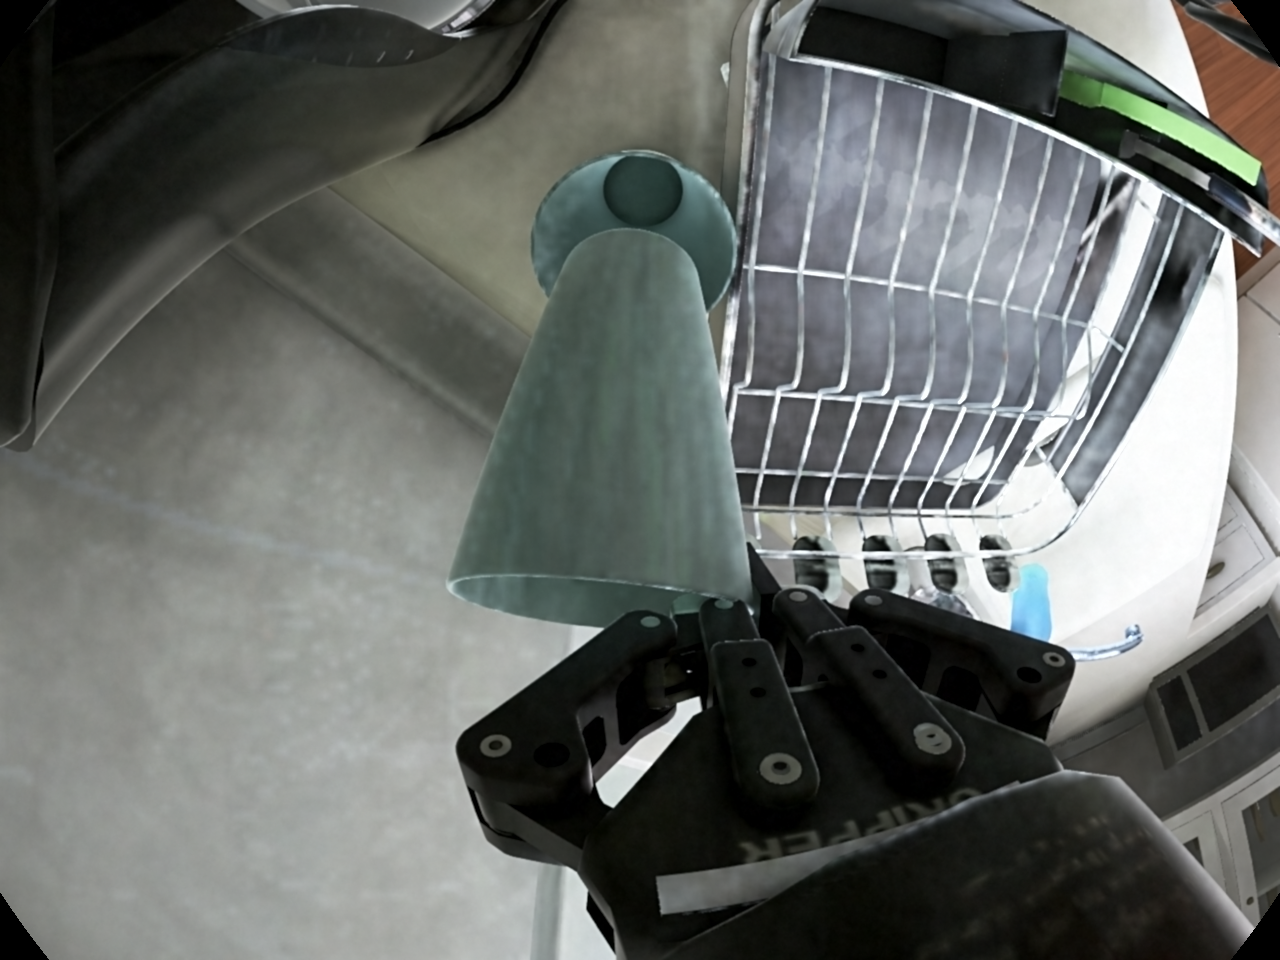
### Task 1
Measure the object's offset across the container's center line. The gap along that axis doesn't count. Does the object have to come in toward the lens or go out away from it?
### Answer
in
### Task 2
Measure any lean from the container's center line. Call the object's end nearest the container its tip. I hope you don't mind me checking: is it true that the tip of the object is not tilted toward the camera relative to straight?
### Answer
No
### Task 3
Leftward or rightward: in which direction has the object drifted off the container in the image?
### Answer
Rightward
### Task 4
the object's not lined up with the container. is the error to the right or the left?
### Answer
to the right
